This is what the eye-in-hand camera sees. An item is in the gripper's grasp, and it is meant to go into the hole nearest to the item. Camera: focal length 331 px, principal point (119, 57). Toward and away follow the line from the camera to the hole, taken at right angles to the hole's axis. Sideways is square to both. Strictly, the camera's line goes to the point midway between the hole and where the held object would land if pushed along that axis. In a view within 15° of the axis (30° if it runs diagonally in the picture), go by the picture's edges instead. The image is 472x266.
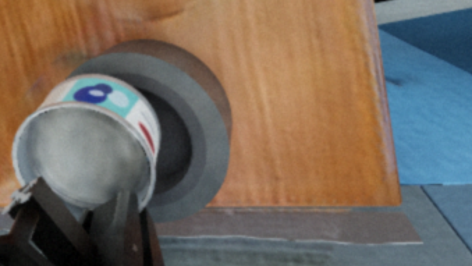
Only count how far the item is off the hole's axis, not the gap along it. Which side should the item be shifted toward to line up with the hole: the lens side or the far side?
the far side
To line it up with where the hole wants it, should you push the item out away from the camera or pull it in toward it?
Push out
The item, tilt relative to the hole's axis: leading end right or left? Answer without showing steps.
left
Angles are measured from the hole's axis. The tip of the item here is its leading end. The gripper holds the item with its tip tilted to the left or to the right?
The tip is tilted to the left.
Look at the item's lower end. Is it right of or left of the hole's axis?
left
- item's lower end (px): (98, 130)
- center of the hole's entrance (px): (131, 142)
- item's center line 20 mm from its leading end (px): (88, 153)
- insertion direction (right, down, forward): [0.35, -0.25, 0.90]
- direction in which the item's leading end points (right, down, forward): [0.19, -0.33, 0.92]
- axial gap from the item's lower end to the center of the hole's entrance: 13.6 mm
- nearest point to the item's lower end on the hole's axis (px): (123, 155)
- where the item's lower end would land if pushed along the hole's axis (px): (108, 119)
